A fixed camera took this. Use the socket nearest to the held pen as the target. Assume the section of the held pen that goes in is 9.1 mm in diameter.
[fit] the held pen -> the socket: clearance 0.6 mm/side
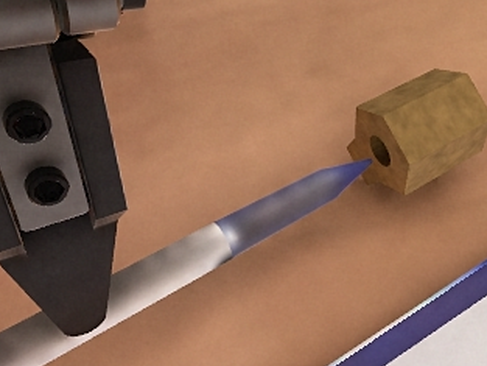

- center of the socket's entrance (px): (379, 151)
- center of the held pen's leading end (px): (371, 160)
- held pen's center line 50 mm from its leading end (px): (212, 245)
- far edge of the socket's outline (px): (373, 154)
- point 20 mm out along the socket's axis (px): (323, 181)
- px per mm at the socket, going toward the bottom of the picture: 3.4
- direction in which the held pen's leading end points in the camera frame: [0.79, -0.40, 0.46]
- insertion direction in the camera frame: [0.84, -0.43, 0.33]
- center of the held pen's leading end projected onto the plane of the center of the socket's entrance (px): (387, 152)
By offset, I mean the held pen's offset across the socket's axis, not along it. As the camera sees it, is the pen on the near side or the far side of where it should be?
the near side
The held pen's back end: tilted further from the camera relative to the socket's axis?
no
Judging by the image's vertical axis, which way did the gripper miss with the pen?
Down
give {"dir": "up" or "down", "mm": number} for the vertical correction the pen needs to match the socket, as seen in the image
{"dir": "up", "mm": 1}
